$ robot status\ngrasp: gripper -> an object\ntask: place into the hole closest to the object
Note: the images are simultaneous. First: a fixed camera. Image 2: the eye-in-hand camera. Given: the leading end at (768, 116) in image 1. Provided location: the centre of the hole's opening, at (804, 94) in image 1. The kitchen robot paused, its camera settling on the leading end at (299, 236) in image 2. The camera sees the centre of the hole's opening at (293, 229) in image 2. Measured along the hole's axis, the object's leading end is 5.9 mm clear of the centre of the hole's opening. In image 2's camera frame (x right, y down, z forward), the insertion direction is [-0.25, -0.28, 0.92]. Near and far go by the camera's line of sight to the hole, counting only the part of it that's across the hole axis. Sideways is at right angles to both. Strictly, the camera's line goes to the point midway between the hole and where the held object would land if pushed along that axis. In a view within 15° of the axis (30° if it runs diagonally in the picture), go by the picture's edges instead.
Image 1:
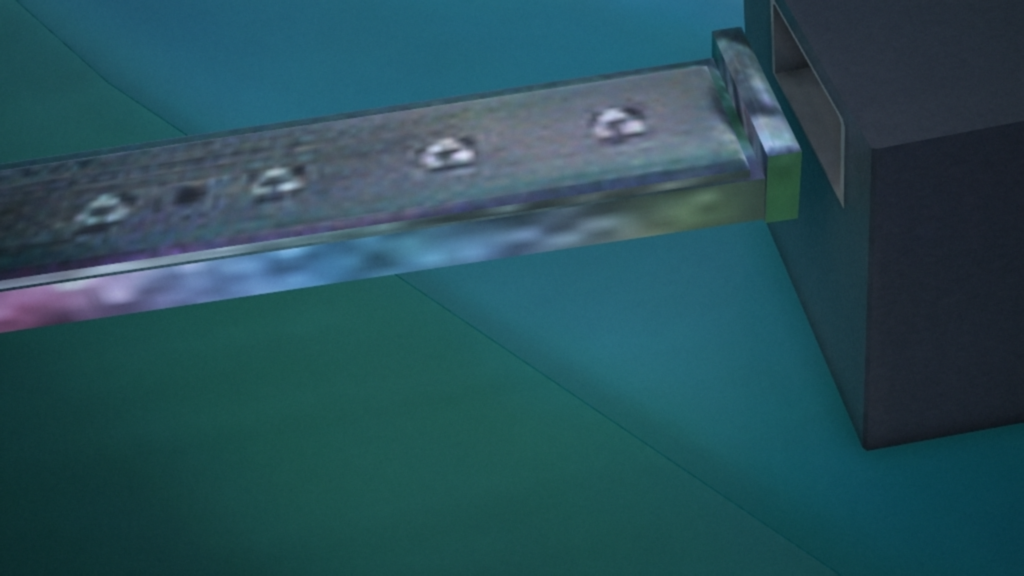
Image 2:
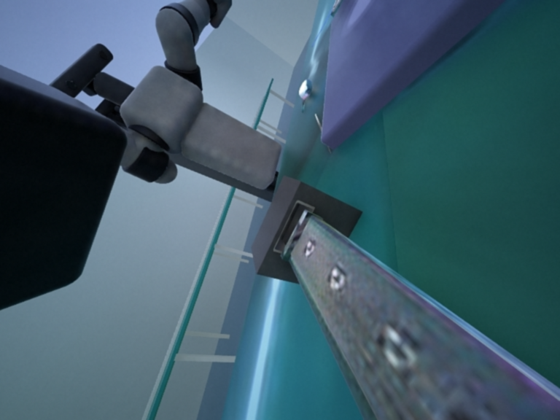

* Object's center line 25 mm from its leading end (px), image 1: (625, 137)
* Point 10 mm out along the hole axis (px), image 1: (746, 106)
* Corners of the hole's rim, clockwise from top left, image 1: (772, 1), (841, 120), (840, 198), (775, 74)
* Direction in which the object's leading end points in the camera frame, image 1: [0.99, -0.15, 0.00]
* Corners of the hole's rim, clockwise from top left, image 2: (296, 202), (313, 209), (290, 254), (274, 249)
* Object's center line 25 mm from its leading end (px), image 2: (312, 252)
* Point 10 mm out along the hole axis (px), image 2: (298, 234)
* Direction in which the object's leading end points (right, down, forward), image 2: [-0.21, -0.26, 0.94]
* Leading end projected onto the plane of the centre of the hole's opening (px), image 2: (297, 232)
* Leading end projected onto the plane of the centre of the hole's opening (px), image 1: (802, 109)
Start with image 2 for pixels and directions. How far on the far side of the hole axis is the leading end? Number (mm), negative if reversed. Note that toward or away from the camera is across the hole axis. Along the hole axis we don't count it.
+4
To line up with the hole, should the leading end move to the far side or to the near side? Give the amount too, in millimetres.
4 mm to the near side
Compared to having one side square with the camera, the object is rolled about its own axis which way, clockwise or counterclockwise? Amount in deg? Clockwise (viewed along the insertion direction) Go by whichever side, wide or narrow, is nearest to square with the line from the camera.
26 degrees counterclockwise
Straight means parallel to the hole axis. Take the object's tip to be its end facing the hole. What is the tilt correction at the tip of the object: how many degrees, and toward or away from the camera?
3° toward the camera
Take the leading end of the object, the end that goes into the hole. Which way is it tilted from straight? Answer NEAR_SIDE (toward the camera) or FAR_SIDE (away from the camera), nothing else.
FAR_SIDE
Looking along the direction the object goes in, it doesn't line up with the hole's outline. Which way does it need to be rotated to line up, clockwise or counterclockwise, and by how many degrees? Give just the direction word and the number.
counterclockwise 2
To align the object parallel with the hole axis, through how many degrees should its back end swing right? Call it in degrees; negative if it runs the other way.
+1
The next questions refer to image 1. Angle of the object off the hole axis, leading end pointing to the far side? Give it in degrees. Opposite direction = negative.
+2
